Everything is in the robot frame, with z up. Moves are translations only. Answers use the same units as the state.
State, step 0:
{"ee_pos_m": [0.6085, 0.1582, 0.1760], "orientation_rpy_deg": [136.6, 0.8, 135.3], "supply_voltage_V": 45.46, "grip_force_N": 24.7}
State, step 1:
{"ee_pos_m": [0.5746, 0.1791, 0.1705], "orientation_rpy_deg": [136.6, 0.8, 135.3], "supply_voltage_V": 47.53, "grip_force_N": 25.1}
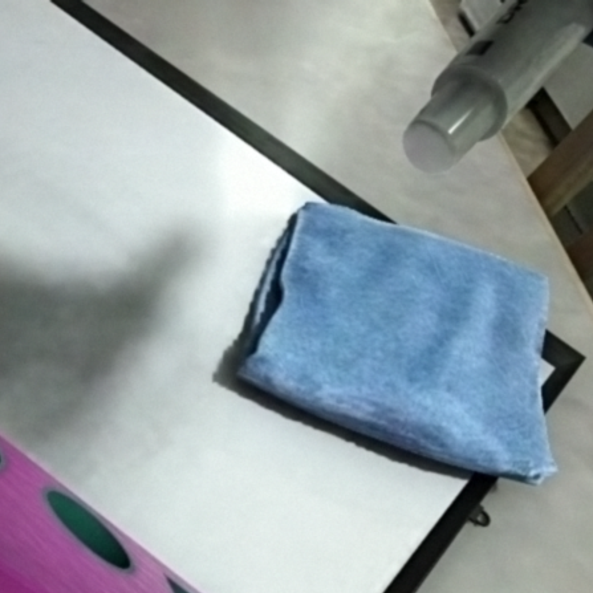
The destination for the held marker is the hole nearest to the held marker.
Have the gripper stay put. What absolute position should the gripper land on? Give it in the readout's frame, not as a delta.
[0.5746, 0.1791, 0.1705]

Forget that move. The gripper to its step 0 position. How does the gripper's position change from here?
[0.0339, -0.0209, 0.0055]
